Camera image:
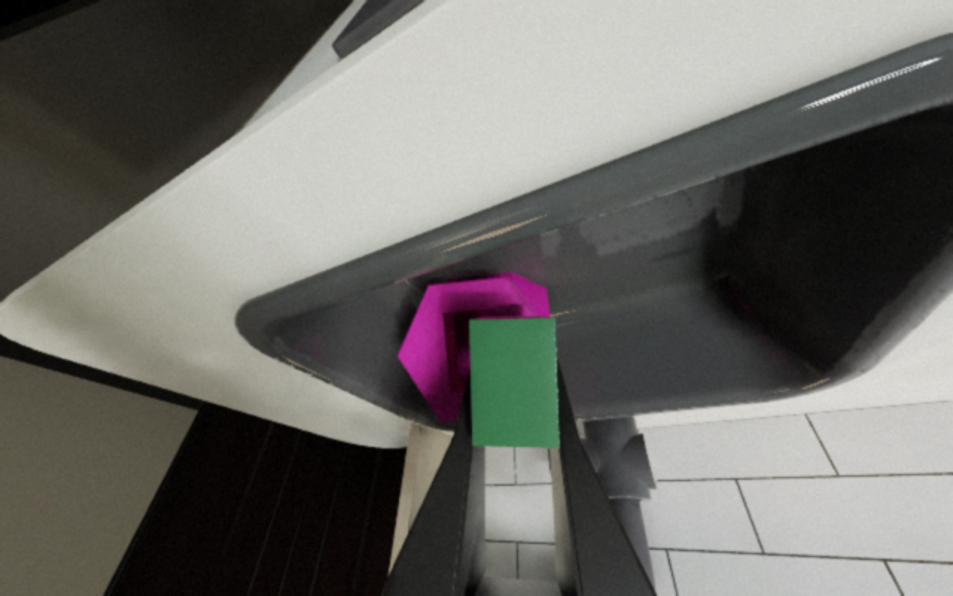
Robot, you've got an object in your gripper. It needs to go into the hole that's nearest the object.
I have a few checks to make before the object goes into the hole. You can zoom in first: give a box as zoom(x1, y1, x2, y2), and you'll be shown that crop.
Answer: zoom(370, 210, 660, 500)
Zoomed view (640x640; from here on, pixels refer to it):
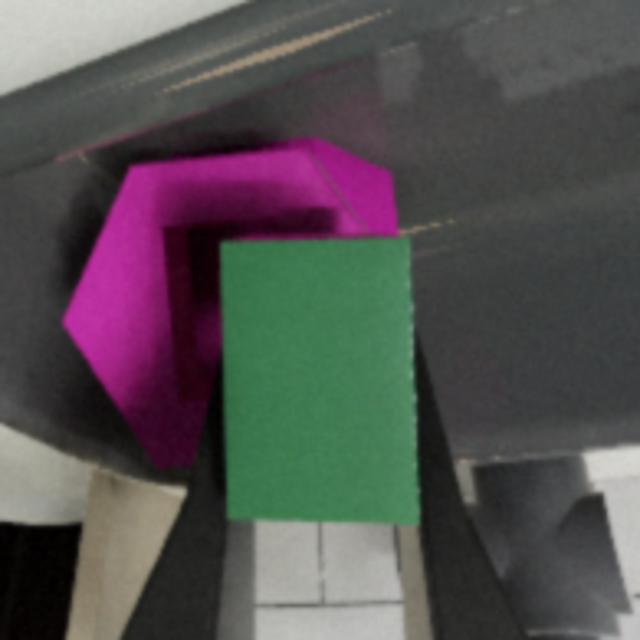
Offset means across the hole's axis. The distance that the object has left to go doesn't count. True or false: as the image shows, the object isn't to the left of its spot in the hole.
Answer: True
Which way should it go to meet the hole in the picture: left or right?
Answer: Left
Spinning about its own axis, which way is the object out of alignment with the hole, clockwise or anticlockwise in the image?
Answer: It's out clockwise.
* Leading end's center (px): [321, 336]
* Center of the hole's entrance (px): [228, 309]
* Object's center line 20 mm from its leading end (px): [319, 357]
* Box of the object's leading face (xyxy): [248, 231, 396, 442]
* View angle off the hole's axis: 13.6°
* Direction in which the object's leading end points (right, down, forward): [0.13, 0.03, 0.99]
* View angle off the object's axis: 9.2°
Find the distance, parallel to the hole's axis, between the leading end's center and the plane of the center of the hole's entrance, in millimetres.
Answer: Unclear when looking along the axis: about 20 to 37 mm. A look from the side would help.
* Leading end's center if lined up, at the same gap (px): [206, 325]
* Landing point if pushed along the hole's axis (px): [328, 319]
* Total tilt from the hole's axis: 3.1°
